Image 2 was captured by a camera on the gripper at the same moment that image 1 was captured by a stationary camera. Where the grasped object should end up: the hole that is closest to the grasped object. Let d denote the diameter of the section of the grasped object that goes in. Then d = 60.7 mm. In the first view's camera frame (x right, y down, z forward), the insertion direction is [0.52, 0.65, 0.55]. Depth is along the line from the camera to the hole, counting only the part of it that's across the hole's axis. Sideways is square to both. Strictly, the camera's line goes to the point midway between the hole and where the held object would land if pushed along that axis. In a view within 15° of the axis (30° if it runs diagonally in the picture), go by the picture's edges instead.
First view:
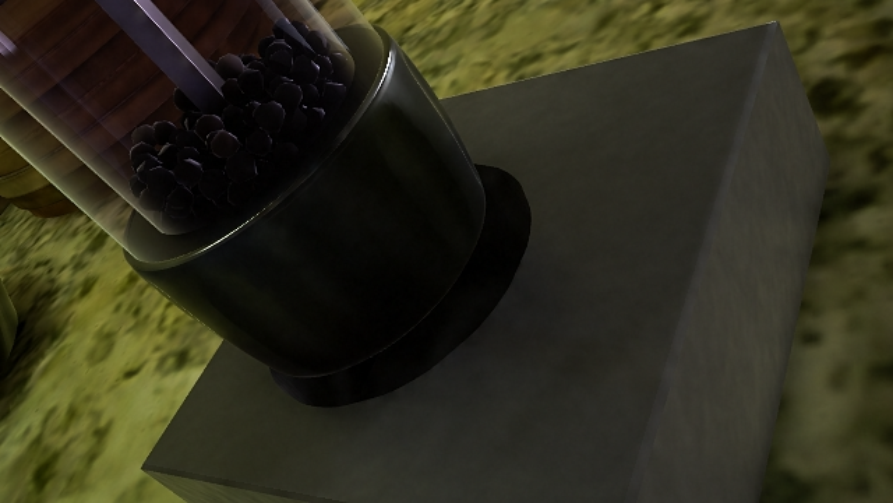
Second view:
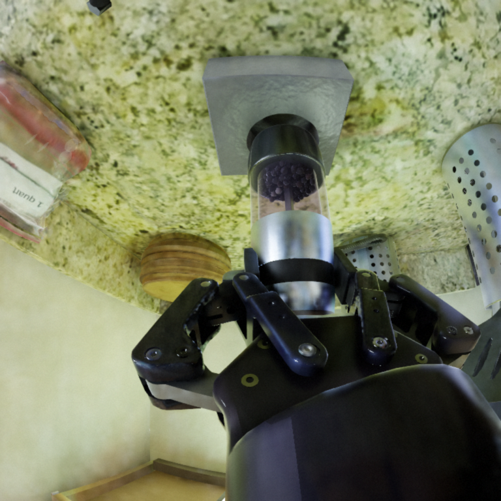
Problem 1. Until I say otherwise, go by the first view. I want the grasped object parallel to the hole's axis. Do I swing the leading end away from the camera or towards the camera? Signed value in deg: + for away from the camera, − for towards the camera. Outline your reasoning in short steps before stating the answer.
Leading end at [372, 266]
50 mm back along its center line: [194, 75]
If it were straight, that would be at [201, 72]
The difference has a component of 2.0 px away from the camera
At about 1.59 px/mm, that's 2.0 / 1.59 = 1.3 mm
Its back end leans asin(1.3 / 50) = 1° that way, so its leading end points towards the camera
Answer: 1
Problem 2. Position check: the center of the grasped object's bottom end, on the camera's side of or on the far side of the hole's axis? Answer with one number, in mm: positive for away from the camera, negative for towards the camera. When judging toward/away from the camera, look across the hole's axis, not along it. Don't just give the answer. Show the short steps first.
The first view: leading end at [372, 266], hole at [392, 274]
The second view: leading end at [283, 147], hole at [283, 142]
Let g be the gap along the axis, d the offset away from the first view's camera, and s the offset to the right in the first view
s ≈ -1.9 mm
In the first view it looks 3.6 mm out along the axis: 0.84 g + 0.54 d = 3.6
In the second view it looks 0.2 mm across the axis (right is positive): -0.66 d - 0.75 s = 0.2
Solving: g = 3.1 mm, d = 1.9 mm
Answer: 1.9
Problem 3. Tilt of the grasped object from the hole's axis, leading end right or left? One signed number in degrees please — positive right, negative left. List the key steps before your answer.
Leading end at [372, 266]
50 mm back along its center line: [194, 75]
If it were straight, that would be at [201, 72]
The difference has a component of 8.2 px left
At about 6.06 px/mm, that's 8.2 / 6.06 = 1.4 mm
Its back end leans asin(1.4 / 50) = 2° that way, so its leading end points right
Answer: 2
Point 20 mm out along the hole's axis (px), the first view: [332, 205]
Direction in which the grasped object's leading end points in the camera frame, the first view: [0.55, 0.64, 0.53]
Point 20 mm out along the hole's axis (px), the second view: [284, 158]
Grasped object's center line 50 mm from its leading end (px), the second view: [288, 194]
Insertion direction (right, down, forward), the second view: [0.01, -0.91, 0.42]
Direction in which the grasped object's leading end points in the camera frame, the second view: [0.00, -0.92, 0.39]
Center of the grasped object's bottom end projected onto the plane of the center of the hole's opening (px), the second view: [283, 144]
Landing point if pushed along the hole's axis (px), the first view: [381, 276]
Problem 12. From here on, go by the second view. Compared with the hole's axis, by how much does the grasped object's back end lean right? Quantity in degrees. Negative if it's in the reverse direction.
0
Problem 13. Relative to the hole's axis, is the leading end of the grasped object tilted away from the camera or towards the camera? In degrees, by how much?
Towards, 2 degrees
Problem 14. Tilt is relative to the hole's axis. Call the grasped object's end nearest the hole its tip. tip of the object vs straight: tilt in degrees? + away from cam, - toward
-2°
